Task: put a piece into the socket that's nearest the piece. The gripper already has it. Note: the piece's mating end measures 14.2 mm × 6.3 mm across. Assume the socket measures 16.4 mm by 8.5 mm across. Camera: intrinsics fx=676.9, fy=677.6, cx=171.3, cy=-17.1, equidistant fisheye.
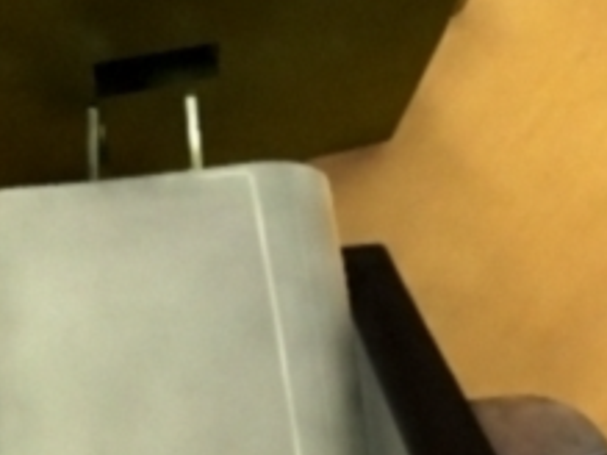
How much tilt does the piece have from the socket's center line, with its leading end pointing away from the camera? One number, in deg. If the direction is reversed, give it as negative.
-0.3
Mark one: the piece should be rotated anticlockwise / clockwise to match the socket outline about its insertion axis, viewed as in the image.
clockwise
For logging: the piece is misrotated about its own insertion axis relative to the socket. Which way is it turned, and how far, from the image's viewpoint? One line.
counterclockwise 6.4 degrees
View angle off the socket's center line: 58.3°
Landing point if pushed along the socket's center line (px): [142, 91]
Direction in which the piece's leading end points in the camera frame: [-0.06, -0.78, 0.62]
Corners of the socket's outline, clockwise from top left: [87, 64], [218, 41], [218, 77], [97, 98]
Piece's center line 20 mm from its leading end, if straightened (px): [171, 245]
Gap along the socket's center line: 2 mm
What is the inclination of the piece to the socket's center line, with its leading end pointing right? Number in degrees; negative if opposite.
6.6
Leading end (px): [144, 101]
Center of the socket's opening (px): [155, 71]
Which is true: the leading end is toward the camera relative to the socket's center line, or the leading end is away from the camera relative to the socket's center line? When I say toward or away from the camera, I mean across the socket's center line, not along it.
Away
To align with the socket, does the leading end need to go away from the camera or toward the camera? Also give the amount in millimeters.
Toward, 4 mm
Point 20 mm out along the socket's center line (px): [185, 217]
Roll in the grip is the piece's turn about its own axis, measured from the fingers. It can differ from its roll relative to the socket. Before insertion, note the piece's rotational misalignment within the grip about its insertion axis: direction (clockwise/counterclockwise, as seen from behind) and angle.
Counterclockwise, 8.0°
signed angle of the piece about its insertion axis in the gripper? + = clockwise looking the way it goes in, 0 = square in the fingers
-8.0°
